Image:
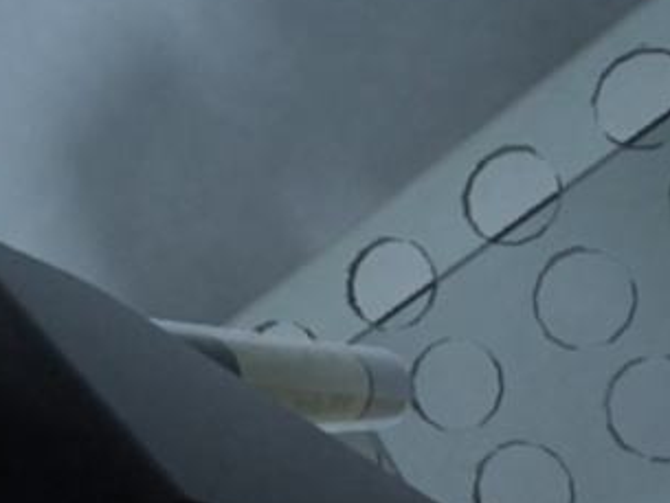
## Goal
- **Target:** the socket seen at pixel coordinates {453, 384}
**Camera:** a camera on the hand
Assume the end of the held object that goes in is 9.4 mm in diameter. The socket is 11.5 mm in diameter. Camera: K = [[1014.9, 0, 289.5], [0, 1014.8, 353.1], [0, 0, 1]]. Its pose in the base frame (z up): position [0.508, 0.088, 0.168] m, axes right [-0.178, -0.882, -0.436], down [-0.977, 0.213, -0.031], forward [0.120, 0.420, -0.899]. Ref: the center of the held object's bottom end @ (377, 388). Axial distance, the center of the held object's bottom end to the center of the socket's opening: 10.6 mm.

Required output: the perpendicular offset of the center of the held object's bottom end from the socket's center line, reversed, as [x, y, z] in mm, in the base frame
[-0.8, -6.1, 0.0]

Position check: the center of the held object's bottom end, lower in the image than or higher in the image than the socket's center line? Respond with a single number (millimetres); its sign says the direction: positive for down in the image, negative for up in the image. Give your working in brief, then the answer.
Leading end at (377, 388), socket at (453, 384)
Gap along the axis ≈ 10.6 mm
Pushed straight in, it lands at (406, 388)
Its miss has a component of 3.8 px down in the image
Scale that way ≈ 7.92 px/mm
Offset = 3.8 / 7.92 = 0.5 mm
Answer: 0.5

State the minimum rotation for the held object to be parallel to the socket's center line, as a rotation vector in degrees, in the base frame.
[0, -1, 0]

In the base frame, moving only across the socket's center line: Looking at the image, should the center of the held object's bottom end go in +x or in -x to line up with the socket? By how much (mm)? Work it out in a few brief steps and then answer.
Move down in the image ≈ -0.5 mm, along [-0.98, 0.20, 0.00]
Move away from the camera ≈ -6.1 mm, along [0.20, 0.98, 0.00]
x: -0.5 × -0.98 + -6.1 × 0.2 = -0.7 mm
Answer: -x, 0.7 mm

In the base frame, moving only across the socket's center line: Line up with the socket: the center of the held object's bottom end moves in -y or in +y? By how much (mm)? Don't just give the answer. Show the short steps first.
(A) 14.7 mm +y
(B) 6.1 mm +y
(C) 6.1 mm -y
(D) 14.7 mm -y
Move down in the image ≈ -0.5 mm, along [-0.98, 0.20, 0.00]
Move away from the camera ≈ -6.1 mm, along [0.20, 0.98, 0.00]
y: -0.5 × 0.2 + -6.1 × 0.98 = -6.1 mm
Answer: C

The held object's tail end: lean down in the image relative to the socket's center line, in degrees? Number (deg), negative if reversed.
-1

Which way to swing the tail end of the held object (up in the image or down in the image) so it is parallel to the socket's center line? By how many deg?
down, 1°

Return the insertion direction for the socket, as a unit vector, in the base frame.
[0.00, 0.00, -1.00]

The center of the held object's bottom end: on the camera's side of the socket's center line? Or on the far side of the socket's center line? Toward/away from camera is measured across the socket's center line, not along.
far side

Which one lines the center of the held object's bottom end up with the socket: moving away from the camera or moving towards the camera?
towards

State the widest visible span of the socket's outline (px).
94 px

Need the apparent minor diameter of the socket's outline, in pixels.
89 px

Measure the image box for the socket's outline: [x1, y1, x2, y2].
[409, 338, 499, 432]

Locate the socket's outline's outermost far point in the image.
(408, 384)

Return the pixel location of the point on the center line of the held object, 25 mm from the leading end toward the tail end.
(283, 385)

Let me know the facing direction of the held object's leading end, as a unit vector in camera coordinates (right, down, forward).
[0.44, 0.04, 0.90]

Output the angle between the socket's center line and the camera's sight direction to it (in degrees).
17°

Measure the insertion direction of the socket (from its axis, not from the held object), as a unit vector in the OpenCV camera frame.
[0.44, 0.03, 0.90]

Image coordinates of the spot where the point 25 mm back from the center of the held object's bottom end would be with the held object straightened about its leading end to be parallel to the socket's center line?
(283, 388)
